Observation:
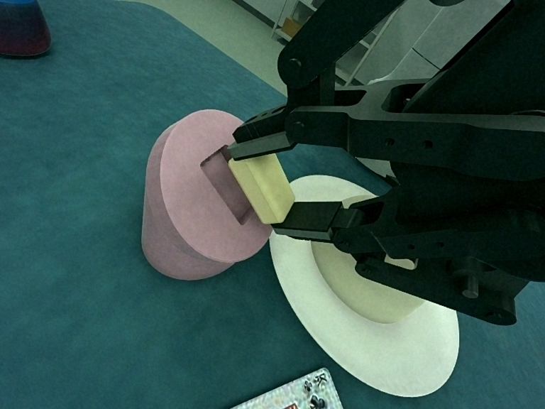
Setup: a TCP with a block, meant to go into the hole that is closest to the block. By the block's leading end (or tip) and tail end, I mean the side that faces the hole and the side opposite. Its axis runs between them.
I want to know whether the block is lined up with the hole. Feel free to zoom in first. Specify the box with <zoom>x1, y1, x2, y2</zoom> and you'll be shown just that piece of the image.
<zoom>170, 90, 350, 270</zoom>
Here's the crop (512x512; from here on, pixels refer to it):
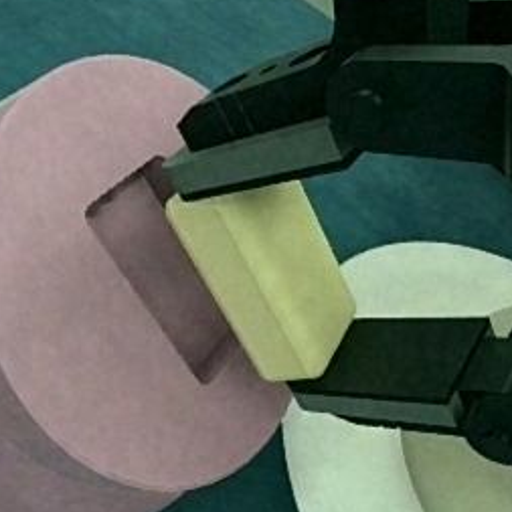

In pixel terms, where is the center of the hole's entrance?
[183, 271]

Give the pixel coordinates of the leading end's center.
[239, 270]

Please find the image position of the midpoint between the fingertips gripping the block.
[280, 267]

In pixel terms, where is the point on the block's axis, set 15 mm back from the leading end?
[301, 258]

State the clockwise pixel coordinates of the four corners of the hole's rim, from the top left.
[80, 213], [160, 147], [262, 315], [206, 393]

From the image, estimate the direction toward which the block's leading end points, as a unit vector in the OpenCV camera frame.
[-0.83, 0.11, 0.54]

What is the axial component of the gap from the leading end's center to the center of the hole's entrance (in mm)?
15 mm

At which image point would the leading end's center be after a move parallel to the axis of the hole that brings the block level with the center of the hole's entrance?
[189, 281]

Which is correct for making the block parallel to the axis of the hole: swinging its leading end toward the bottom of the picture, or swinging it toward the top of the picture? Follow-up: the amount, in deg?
down, 1 degree

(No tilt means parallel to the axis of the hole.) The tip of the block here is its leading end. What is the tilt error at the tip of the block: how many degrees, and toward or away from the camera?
4° toward the camera

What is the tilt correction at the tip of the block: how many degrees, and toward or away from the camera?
4° away from the camera

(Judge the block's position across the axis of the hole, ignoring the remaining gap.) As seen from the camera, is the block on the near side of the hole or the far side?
far

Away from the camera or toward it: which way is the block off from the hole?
away

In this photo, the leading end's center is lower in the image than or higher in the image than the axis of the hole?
lower

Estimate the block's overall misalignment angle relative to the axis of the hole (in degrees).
5 degrees
